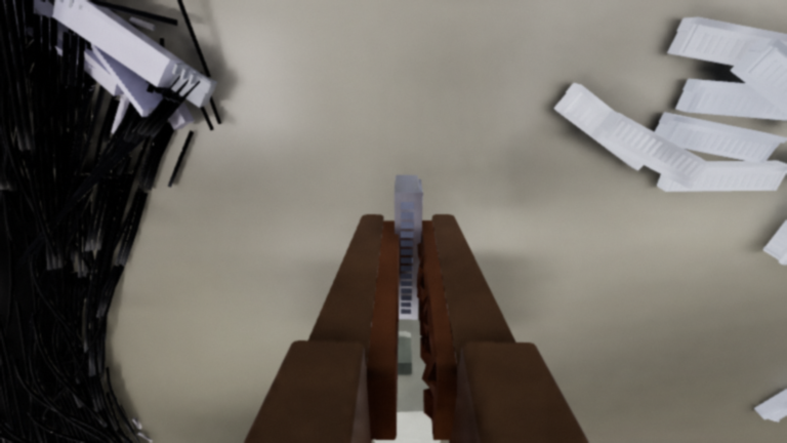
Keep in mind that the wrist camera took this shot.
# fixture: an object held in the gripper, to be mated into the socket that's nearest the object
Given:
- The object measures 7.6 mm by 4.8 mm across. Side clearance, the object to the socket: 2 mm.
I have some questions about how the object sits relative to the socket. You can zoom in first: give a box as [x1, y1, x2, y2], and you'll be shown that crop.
[290, 160, 560, 430]
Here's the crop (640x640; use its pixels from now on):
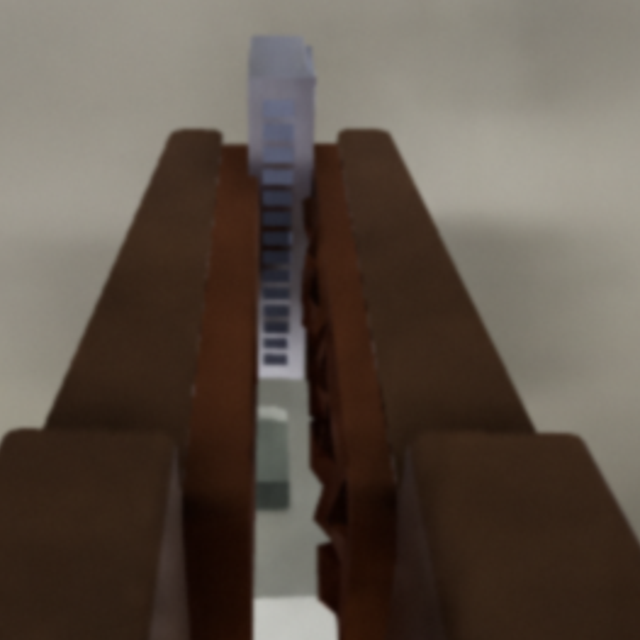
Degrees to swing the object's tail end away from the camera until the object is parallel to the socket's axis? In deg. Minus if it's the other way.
-7
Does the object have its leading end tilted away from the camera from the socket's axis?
no
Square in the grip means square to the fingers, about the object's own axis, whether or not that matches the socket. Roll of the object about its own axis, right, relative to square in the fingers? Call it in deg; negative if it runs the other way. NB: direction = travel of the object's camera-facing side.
-1
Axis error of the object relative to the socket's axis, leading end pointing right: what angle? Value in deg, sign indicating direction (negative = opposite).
-9
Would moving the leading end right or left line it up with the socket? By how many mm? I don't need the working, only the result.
left, 5.5 mm
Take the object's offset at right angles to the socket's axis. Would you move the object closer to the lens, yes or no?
Yes
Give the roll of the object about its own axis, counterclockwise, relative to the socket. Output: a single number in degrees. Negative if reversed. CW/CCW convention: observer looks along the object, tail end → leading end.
0
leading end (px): [277, 347]
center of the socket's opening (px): [248, 457]
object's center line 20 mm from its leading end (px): [279, 176]
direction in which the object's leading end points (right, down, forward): [0.01, 0.83, 0.55]
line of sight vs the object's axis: 42 degrees
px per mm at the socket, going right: 9.3
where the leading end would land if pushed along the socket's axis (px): [295, 436]
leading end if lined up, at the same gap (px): [222, 369]
